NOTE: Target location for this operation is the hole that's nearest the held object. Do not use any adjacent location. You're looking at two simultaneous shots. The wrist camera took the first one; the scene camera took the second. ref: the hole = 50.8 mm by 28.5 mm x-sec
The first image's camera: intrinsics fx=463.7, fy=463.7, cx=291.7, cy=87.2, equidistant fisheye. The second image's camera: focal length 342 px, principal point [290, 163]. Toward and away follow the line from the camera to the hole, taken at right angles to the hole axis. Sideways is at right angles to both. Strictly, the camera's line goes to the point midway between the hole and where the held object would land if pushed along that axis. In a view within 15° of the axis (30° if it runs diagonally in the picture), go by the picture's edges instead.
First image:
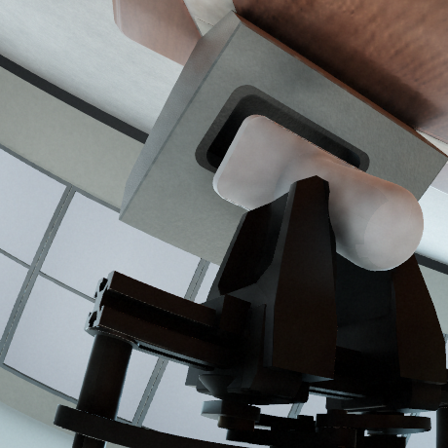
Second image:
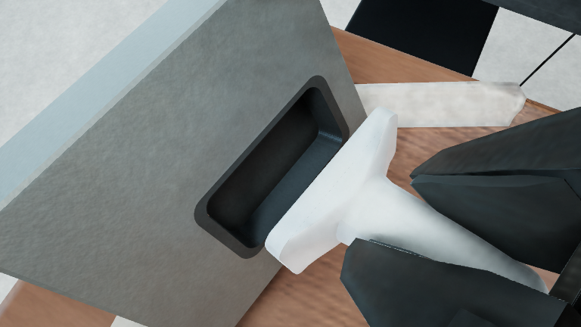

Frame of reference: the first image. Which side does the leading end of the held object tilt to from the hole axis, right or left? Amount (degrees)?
15.5° left
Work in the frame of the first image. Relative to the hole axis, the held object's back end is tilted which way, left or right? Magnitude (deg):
15.5° right
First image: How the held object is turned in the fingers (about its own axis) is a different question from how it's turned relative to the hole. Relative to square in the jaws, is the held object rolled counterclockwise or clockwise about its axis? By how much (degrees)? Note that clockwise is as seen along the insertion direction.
0.5° counterclockwise
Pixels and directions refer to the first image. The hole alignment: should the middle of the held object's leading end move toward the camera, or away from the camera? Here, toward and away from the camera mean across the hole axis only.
Away
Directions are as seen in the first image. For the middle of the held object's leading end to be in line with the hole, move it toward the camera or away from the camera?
Away
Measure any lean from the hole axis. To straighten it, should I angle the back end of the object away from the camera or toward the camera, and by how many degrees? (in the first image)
Away from the camera, 7.8 degrees
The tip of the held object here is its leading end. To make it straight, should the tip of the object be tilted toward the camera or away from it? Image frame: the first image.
The tip should be tilted 7.8° toward the camera.
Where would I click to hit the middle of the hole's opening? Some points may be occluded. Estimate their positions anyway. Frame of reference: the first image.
[286, 160]
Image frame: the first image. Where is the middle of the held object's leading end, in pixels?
[294, 183]
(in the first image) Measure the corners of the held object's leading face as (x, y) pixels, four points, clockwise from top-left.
[248, 108], [370, 176], [335, 246], [206, 188]
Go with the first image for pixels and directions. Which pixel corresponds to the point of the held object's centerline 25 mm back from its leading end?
[334, 203]
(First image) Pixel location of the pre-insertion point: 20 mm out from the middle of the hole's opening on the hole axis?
[300, 187]
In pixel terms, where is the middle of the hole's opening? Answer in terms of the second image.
[283, 169]
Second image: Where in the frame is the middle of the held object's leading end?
[330, 187]
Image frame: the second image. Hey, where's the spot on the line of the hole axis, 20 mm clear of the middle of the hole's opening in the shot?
[329, 193]
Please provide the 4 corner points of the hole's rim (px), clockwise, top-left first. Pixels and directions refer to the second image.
[315, 80], [345, 140], [253, 253], [199, 209]
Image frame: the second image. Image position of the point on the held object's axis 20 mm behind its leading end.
[393, 230]
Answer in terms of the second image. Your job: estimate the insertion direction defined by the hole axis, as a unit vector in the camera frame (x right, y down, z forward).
[-0.64, -0.32, 0.69]
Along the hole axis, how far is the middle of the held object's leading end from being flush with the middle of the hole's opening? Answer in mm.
19.1 mm
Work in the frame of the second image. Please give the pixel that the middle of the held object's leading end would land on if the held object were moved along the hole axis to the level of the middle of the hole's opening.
[287, 164]
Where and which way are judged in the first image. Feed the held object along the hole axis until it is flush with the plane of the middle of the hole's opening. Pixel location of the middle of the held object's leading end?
[281, 157]
